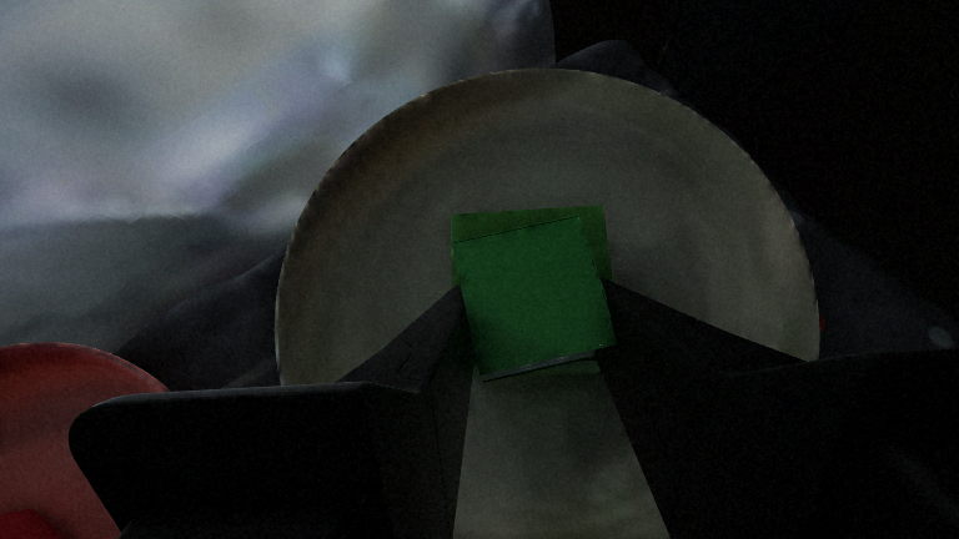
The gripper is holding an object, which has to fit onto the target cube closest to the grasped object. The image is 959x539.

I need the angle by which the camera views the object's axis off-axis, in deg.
12
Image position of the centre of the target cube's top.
(530, 280)
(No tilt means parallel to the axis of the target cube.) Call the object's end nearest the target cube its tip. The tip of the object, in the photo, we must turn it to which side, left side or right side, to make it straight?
right
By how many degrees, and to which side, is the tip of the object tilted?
4° to the left
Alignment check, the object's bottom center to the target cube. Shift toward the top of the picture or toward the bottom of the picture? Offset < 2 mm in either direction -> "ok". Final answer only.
up
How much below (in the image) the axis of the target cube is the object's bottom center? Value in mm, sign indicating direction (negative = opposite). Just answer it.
12.2
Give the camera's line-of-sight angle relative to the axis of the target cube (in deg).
17
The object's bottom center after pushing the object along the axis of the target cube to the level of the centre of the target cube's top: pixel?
(523, 320)
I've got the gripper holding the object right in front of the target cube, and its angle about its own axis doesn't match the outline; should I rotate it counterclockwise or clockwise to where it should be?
Rotate it 11° clockwise.
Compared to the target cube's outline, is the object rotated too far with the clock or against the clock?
against
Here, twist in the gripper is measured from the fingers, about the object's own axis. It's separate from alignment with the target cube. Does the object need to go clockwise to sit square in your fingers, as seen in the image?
Yes
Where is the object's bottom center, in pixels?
(523, 317)
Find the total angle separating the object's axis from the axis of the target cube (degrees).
4
